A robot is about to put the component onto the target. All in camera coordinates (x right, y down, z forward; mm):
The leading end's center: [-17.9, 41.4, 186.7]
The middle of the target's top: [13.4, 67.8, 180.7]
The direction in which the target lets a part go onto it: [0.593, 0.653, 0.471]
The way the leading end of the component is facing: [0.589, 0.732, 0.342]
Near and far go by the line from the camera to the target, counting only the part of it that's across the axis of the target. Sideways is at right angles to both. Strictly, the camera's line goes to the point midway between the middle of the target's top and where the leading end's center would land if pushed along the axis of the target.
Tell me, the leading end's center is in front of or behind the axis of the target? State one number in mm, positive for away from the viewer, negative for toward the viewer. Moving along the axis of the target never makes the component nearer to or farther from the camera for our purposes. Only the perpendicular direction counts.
25.0
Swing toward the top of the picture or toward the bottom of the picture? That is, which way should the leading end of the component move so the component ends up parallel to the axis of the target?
Up
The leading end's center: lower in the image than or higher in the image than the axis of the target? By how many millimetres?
Higher, 1.1 mm
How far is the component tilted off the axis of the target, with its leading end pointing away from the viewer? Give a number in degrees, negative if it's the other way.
-7.0
